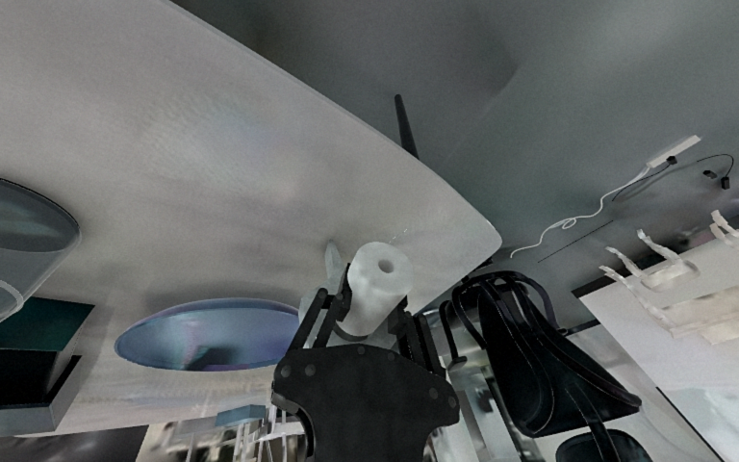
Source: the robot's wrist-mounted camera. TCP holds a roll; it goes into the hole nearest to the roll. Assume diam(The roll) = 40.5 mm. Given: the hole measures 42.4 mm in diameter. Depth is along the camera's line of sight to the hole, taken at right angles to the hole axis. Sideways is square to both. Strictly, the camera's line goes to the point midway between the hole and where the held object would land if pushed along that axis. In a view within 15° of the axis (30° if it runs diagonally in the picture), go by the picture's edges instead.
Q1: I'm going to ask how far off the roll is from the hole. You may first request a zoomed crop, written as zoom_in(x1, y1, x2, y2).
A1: zoom_in(310, 220, 460, 370)
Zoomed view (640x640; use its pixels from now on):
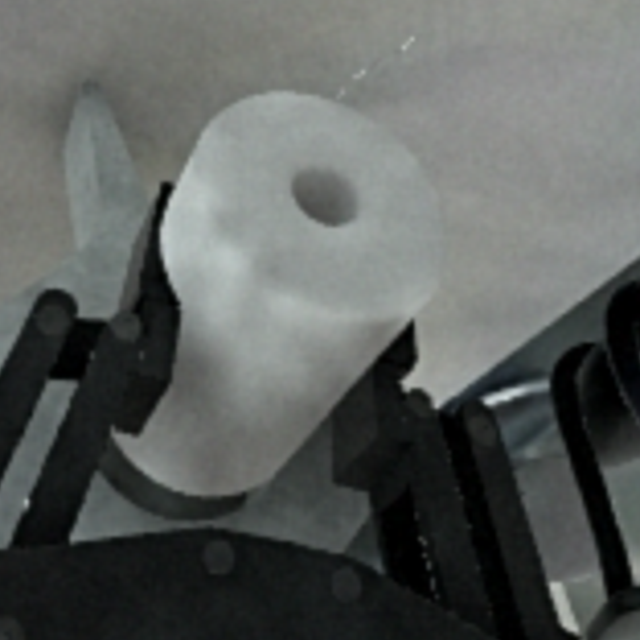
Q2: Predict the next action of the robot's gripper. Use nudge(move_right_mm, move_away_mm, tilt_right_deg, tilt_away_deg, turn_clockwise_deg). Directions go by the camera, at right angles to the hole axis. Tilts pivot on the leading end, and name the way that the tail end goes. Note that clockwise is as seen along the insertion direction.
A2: nudge(-0.6, 0.2, -1, -1, 0)
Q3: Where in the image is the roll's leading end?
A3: (200, 386)
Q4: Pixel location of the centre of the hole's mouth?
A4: (186, 405)
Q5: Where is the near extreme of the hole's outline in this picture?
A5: (128, 500)
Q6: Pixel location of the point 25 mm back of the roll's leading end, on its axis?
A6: (244, 319)
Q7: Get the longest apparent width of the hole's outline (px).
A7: 223
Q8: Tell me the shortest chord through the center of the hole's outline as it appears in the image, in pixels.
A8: 203
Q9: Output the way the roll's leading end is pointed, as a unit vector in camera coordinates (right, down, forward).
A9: [-0.34, 0.69, 0.64]
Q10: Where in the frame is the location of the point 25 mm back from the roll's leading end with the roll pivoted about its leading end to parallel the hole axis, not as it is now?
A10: (241, 320)
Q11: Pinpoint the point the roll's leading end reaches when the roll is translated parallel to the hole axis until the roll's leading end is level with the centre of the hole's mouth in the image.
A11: (188, 407)
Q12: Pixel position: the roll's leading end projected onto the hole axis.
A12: (198, 384)
